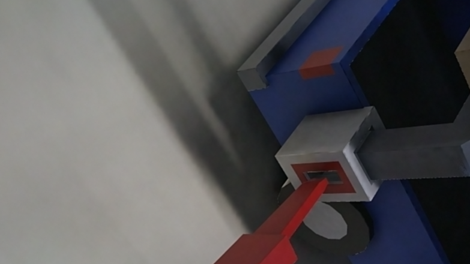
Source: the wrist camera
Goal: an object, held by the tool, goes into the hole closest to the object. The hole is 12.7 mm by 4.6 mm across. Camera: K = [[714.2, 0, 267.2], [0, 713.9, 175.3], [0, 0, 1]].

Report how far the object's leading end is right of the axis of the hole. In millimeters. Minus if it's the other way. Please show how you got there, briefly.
Leading end at (320, 179), hole at (322, 178)
Gap along the axis ≈ 1.3 mm
Pushed straight in, it lands at (322, 177)
Its miss has a component of 1.0 px left
Scale that way ≈ 2.95 px/mm
Offset = 1.0 / 2.95 = 0.3 mm
Final answer: -0.3

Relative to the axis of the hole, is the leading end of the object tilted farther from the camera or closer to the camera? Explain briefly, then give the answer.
If it were straight, the object would be seen about 53° from end-on
It's seen about 48° from end-on
Its back end leans 53 - 48 = 5° closer to the camera, so its leading end points farther from the camera
Final answer: Farther

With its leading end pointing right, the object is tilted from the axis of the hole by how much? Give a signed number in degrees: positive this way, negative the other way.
6

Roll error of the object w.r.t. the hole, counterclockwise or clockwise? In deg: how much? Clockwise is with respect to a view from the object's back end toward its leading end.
0°
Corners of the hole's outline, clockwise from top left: (304, 173), (335, 171), (341, 183), (310, 184)
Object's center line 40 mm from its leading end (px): (252, 251)
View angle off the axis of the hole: 53°
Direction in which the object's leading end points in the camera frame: [0.56, -0.54, 0.63]
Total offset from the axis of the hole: 0.4 mm
